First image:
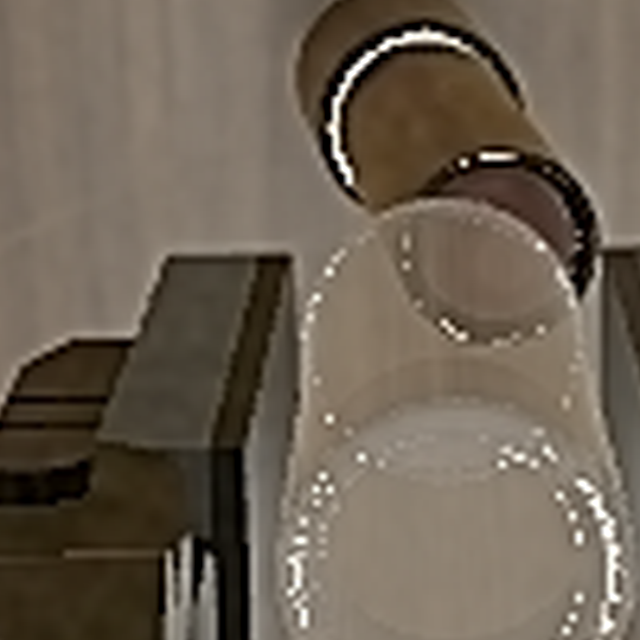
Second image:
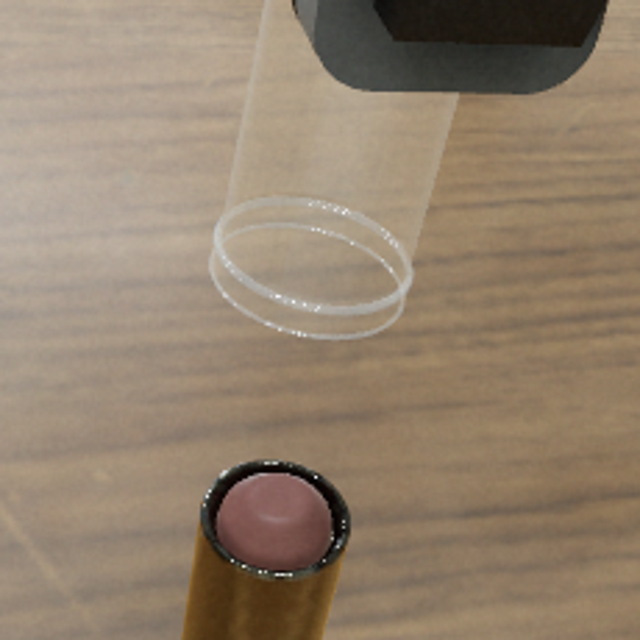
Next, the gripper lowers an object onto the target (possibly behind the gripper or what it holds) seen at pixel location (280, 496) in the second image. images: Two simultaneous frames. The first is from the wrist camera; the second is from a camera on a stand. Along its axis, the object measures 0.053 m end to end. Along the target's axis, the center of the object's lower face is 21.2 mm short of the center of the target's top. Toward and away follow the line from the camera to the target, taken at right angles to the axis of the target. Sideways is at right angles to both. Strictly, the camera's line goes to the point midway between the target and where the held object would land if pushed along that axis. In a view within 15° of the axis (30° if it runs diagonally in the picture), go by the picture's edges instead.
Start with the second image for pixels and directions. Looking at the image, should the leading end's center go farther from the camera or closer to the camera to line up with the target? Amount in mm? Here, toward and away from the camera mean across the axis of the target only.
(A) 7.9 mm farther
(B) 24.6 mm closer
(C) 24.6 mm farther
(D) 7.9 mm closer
D
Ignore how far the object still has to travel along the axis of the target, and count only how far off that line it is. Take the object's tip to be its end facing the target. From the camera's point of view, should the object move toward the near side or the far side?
Toward the near side.
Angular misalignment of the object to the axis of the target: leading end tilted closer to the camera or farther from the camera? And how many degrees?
closer, 9°
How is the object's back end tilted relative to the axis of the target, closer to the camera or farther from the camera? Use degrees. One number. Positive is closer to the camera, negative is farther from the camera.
-9
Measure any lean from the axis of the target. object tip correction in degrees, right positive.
2
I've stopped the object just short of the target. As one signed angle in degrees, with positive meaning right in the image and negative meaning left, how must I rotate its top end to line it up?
-2°
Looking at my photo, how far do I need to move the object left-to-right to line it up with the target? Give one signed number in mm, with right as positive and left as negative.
+1.5 mm
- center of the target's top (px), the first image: (507, 260)
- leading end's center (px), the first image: (442, 335)
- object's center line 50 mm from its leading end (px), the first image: (455, 561)
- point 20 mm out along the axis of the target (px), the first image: (559, 344)
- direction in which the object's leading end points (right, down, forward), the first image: [0.00, -0.16, 0.99]
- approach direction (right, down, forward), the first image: [-0.14, -0.24, 0.96]
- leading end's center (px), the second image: (307, 280)
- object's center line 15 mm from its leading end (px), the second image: (342, 136)
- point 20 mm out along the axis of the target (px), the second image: (310, 353)
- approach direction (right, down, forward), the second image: [-0.21, 0.67, 0.72]
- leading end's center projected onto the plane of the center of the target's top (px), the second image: (278, 434)
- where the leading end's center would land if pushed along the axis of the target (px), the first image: (397, 246)
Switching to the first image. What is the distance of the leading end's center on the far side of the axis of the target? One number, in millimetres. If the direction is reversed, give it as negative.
-5.0
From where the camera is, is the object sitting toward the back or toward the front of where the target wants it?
front
